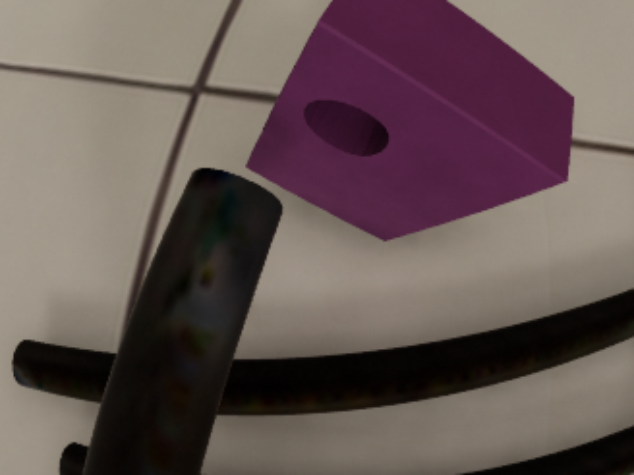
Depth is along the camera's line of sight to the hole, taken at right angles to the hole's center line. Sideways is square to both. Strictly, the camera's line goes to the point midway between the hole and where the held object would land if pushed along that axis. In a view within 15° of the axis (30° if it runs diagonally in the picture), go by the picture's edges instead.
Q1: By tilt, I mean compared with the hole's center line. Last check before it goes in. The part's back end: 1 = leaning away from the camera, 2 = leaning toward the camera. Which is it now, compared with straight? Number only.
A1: 2
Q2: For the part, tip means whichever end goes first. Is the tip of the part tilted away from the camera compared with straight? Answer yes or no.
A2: yes
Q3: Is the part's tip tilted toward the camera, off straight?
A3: No.
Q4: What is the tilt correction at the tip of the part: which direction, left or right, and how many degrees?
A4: Right, 5°
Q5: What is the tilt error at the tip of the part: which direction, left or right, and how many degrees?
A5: Left, 5°
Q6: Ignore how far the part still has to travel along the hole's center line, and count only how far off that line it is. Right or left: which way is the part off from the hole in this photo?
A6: It's off to the left.
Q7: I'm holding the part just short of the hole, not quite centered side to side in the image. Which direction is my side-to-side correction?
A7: Rightward.
